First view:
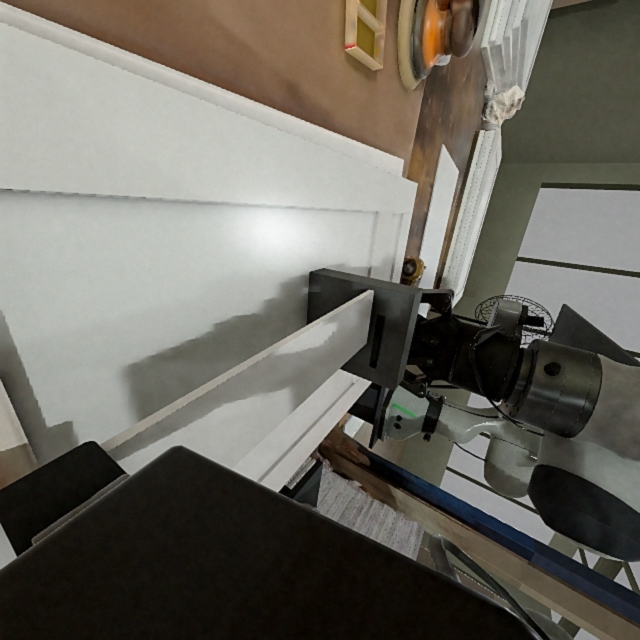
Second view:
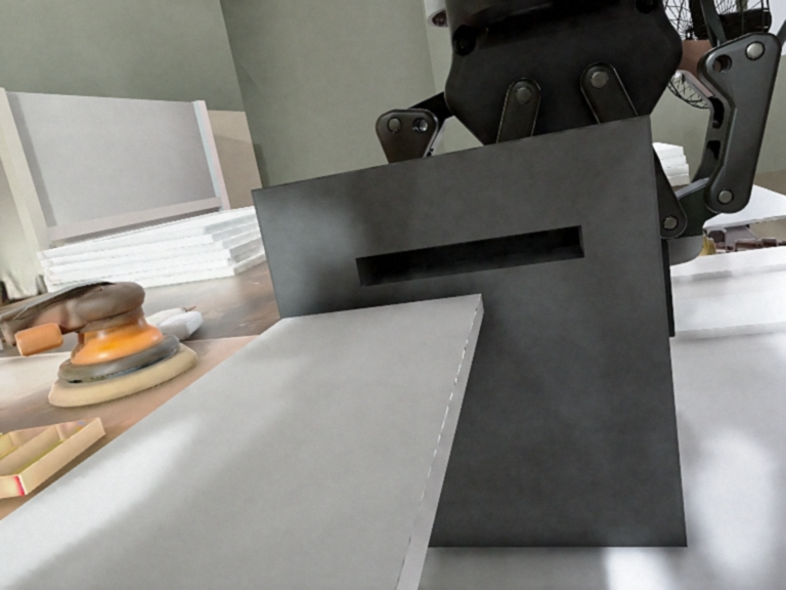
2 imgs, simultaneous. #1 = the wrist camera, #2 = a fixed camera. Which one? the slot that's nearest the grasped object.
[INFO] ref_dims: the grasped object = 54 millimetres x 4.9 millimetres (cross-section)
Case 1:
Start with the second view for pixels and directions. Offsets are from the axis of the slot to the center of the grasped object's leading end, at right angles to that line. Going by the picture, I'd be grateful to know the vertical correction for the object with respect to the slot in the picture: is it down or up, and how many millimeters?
Up, 15.7 mm
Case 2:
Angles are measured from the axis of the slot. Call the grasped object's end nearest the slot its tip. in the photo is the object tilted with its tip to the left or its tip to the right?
left
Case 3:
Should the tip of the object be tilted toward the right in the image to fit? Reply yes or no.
yes
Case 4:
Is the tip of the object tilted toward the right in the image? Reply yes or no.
no
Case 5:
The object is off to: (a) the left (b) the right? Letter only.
a
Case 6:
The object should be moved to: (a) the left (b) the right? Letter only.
b
